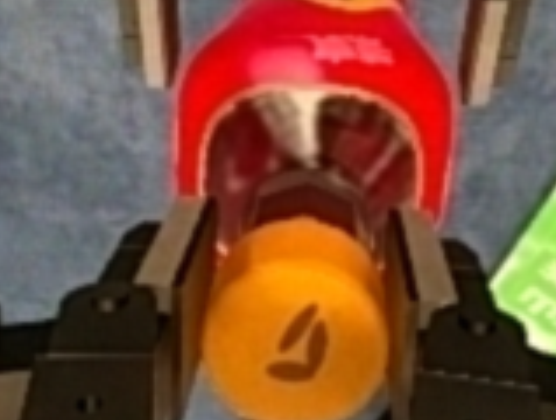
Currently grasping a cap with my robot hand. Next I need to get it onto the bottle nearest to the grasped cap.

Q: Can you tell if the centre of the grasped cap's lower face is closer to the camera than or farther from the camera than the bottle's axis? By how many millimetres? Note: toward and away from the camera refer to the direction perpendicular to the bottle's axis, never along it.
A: 2.0 mm farther
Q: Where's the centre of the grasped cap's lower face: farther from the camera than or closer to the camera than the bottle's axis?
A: farther
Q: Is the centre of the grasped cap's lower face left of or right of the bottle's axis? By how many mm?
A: 0.3 mm left
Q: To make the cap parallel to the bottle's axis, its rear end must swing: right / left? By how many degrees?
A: 0.9° left
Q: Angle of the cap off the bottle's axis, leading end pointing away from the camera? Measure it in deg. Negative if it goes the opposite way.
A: +6.3
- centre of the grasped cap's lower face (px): (297, 301)
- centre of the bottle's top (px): (301, 278)
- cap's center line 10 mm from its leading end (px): (296, 327)
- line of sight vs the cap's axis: 25.1°
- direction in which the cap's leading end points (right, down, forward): [0.02, -0.27, 0.96]
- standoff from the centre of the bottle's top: 4.2 mm
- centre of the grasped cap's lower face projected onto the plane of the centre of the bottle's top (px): (298, 288)
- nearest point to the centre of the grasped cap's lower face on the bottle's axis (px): (300, 291)
